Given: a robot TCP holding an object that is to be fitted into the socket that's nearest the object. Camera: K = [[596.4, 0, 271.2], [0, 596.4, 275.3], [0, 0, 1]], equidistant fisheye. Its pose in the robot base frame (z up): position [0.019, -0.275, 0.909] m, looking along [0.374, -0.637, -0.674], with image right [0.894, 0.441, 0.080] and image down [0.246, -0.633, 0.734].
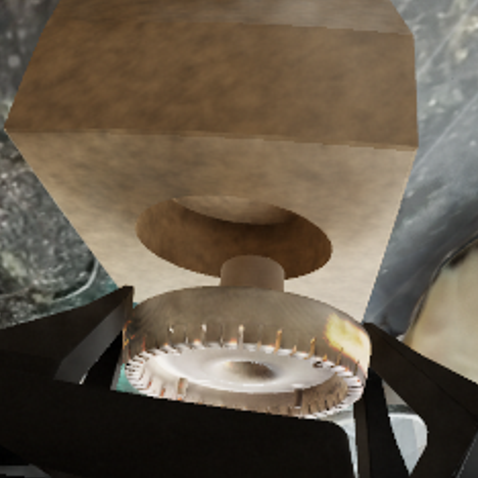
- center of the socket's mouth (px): (232, 244)
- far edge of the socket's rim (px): (229, 279)
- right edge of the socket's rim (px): (330, 257)
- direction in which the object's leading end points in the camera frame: [0.06, -0.87, 0.49]
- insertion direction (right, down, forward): [0.10, -0.92, 0.37]
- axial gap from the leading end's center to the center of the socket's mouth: 7.2 mm
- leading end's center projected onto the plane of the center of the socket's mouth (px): (255, 248)
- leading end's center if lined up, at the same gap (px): (229, 266)
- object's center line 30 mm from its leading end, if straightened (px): (241, 366)

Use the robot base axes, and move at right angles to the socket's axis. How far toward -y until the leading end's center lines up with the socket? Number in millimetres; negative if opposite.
+1.5

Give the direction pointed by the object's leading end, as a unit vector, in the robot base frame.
[0.02, 0.27, -0.96]

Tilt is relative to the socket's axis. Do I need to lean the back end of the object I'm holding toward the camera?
No.

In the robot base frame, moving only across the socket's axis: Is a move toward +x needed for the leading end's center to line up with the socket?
no

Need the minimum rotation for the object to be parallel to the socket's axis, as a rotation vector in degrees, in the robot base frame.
[8, 1, 1]

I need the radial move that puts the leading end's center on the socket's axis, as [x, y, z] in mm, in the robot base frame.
[-7.0, -1.5, -0.7]

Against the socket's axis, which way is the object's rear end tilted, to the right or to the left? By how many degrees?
right, 1°

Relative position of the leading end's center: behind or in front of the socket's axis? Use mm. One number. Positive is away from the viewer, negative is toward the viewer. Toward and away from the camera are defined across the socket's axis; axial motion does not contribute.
+0.9
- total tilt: 8°
